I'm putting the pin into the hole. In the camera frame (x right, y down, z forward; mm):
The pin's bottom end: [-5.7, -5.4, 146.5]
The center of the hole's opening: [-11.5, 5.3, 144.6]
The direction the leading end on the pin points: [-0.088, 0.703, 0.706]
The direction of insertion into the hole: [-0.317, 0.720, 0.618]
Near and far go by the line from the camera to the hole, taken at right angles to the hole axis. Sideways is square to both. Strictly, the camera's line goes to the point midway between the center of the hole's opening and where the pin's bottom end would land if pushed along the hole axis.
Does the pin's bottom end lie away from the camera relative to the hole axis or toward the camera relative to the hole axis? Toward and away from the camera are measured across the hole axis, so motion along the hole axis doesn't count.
Away
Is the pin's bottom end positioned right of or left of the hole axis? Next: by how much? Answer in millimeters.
1.6 mm right
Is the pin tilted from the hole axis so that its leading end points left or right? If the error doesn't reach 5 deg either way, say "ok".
Right
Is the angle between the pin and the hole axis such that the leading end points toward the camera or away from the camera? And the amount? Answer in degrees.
7 deg away
